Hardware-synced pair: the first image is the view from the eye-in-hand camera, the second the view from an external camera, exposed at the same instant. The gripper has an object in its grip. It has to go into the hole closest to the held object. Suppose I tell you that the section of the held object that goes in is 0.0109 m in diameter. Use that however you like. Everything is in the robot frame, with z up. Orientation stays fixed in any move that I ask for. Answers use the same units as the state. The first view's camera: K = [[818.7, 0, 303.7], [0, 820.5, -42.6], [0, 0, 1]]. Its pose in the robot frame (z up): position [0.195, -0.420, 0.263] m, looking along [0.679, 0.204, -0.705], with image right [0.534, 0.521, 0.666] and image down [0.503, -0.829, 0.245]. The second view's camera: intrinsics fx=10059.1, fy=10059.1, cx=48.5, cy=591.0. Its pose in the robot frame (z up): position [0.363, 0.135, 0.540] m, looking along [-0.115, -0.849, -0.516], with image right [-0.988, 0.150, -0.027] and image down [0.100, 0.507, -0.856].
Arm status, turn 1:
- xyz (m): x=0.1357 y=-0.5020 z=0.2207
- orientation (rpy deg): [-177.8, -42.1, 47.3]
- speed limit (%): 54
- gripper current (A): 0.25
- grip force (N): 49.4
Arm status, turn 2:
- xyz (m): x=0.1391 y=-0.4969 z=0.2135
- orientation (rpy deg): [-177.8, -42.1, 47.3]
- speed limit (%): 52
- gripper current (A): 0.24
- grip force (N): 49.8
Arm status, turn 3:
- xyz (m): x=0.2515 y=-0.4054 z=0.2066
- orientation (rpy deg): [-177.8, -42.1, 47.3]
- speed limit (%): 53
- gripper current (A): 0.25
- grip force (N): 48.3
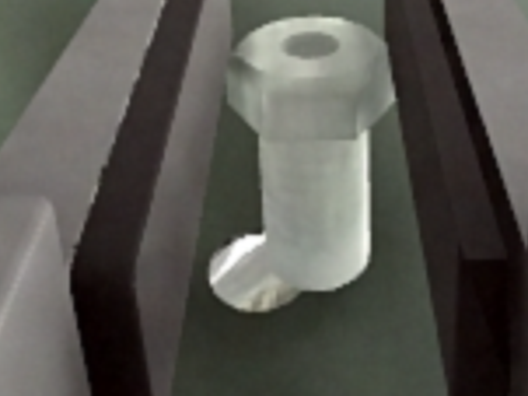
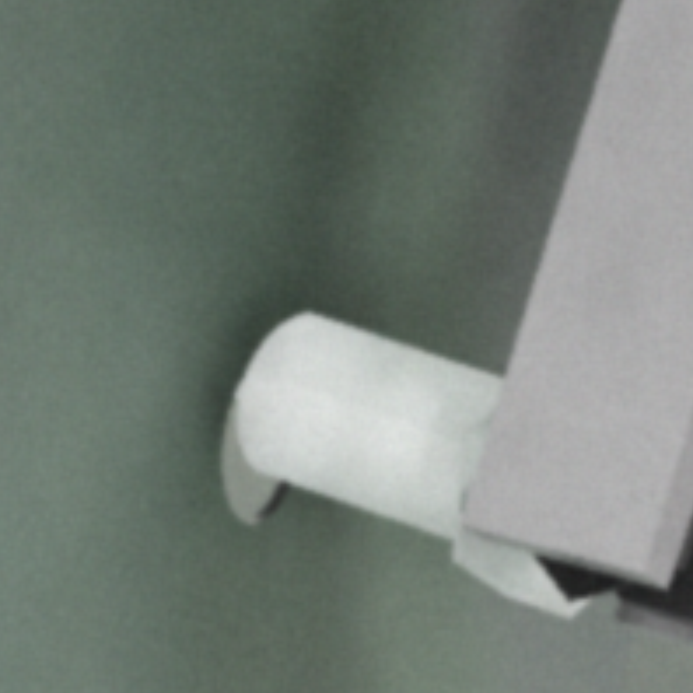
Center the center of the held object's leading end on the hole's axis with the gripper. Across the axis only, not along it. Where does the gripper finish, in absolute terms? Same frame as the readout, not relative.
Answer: x=0.2490 y=-0.4077 z=0.2007
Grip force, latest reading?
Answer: 48.3 N
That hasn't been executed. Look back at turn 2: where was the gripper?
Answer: x=0.1391 y=-0.4969 z=0.2135
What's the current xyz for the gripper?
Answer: x=0.2515 y=-0.4054 z=0.2066
